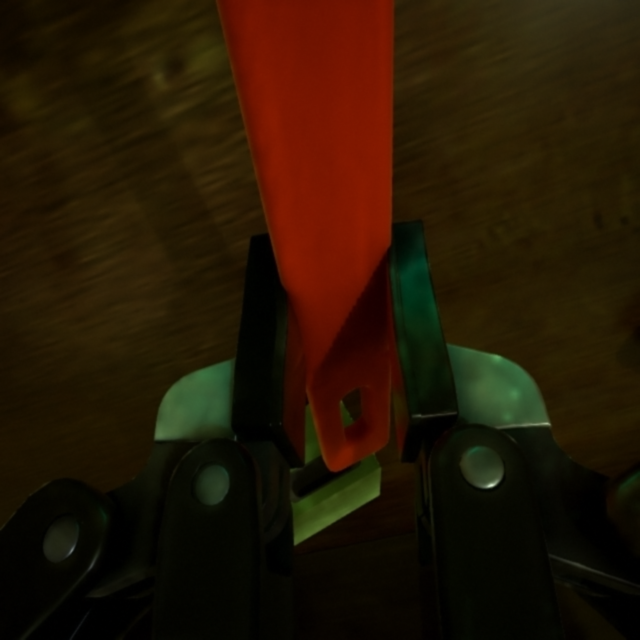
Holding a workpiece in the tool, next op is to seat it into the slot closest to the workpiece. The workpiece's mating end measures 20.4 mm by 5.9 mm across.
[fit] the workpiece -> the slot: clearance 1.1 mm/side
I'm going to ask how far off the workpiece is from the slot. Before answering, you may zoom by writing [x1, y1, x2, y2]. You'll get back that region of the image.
[240, 280, 470, 510]
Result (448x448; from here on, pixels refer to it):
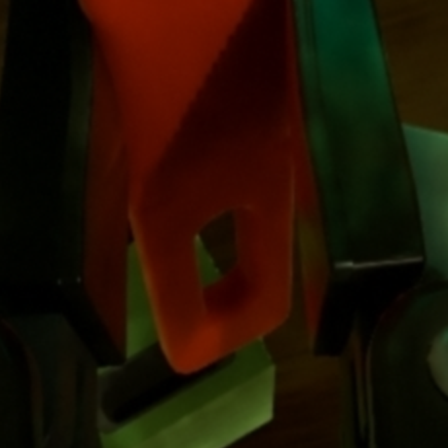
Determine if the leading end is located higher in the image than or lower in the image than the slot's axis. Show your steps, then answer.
Leading end at [227, 336], slot at [158, 372]
Gap along the axis ≈ 18.8 mm
Pushed straight in, it lands at [230, 366]
Its miss has a component of 4.7 px toward the top of the picture
Scale that way ≈ 5.96 px/mm
Offset = 4.7 / 5.96 = 0.8 mm
Answer: Higher
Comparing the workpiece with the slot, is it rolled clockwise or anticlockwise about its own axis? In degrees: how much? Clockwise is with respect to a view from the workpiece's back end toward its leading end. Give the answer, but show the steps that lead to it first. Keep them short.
Across its leading end, its midline runs from [174, 364] to [278, 309]
Matched to the slot, that would run from [175, 365] to [278, 308]
So it's rolled about 1° clockwise
Answer: 1 degree clockwise
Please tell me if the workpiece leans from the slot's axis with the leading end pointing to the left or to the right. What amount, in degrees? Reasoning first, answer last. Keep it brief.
Leading end at [227, 336]
50 mm back along its center line: [205, 151]
If it were straight, that would be at [213, 206]
The difference has a component of 6.2 px to the left
At about 9.3 px/mm, that's 6.2 / 9.3 = 0.7 mm
Its back end leans asin(0.7 / 50) = 1° that way, so its leading end points to the right
Answer: 1 degree right
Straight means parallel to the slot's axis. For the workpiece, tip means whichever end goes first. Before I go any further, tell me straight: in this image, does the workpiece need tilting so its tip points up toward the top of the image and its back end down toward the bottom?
Yes
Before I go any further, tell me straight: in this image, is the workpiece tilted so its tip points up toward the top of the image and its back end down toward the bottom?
No
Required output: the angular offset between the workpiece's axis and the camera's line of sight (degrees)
23
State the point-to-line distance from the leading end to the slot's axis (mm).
12.5
